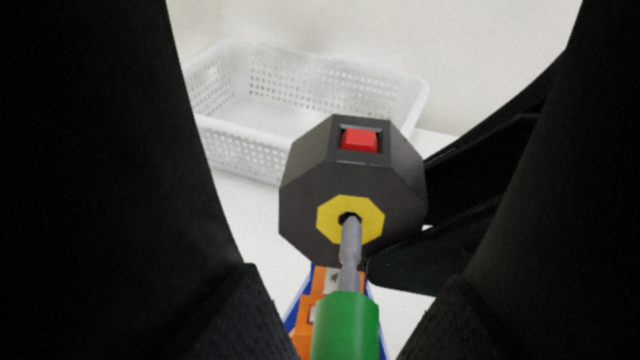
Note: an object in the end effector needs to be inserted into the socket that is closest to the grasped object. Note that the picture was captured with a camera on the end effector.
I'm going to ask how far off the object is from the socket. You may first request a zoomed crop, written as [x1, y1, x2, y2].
[270, 90, 470, 290]
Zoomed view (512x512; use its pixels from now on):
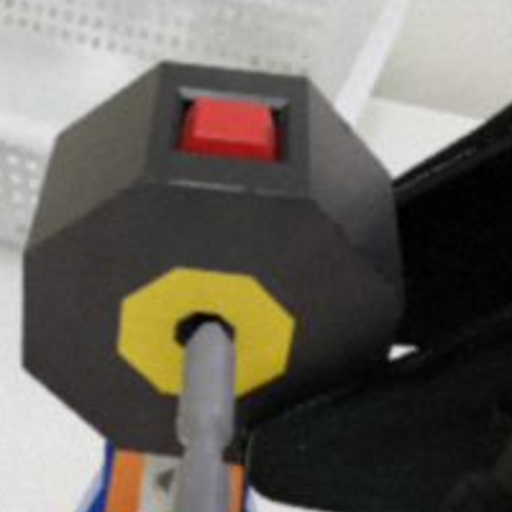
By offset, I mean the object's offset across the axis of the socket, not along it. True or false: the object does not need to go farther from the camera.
False
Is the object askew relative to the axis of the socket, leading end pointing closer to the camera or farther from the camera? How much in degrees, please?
0 degrees
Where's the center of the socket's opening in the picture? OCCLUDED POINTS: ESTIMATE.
[204, 336]
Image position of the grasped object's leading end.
[211, 330]
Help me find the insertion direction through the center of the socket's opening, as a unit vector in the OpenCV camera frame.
[0.10, -0.61, 0.79]
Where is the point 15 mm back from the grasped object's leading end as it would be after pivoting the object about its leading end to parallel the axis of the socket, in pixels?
[204, 424]
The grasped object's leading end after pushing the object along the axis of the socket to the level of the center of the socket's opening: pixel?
[214, 271]
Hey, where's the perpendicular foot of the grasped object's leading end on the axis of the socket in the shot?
[200, 395]
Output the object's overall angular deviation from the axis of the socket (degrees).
1
